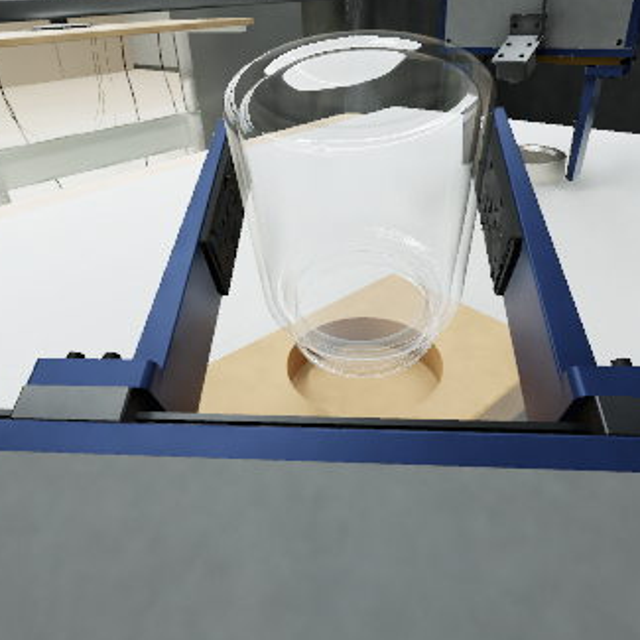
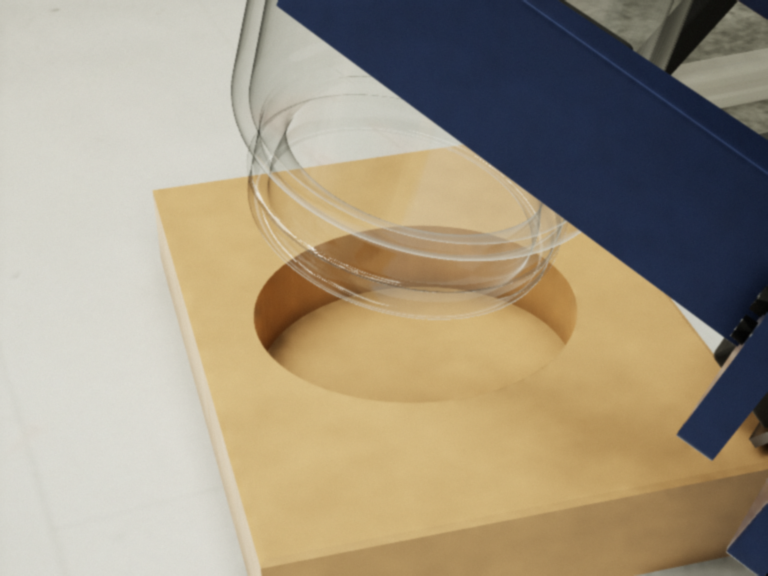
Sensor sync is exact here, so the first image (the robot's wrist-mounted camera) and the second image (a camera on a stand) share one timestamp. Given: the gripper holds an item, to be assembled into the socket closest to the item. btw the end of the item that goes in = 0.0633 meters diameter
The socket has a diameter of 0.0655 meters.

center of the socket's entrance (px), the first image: [363, 360]
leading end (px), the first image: [362, 316]
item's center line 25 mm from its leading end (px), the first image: [361, 273]
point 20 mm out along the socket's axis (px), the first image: [363, 320]
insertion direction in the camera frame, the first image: [0.06, 0.89, 0.44]
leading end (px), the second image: [399, 217]
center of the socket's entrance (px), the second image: [415, 306]
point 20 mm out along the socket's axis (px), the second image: [413, 221]
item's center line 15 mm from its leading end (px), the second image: [417, 157]
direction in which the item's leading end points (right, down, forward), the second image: [-0.22, 0.74, 0.63]
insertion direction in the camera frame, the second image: [0.03, 0.84, 0.53]
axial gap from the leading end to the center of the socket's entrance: 20.3 mm
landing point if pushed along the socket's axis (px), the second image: [401, 303]
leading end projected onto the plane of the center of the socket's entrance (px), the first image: [362, 356]

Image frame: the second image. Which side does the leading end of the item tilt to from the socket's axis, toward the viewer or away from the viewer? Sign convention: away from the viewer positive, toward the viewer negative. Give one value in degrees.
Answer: +8

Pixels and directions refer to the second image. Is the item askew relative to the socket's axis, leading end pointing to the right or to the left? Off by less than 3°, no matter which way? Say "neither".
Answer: left

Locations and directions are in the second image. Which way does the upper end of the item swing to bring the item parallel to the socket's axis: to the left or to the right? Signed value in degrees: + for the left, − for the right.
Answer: +15

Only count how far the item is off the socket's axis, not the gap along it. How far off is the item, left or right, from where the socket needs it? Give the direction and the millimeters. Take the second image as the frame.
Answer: 2.7 mm left

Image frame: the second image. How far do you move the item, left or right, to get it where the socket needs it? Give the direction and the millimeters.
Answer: 2.7 mm right

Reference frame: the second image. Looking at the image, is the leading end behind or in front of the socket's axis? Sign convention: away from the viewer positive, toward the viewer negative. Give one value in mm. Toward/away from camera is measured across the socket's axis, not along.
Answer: +1.2

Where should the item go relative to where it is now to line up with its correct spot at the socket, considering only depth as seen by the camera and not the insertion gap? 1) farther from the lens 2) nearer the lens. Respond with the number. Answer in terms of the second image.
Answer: 2
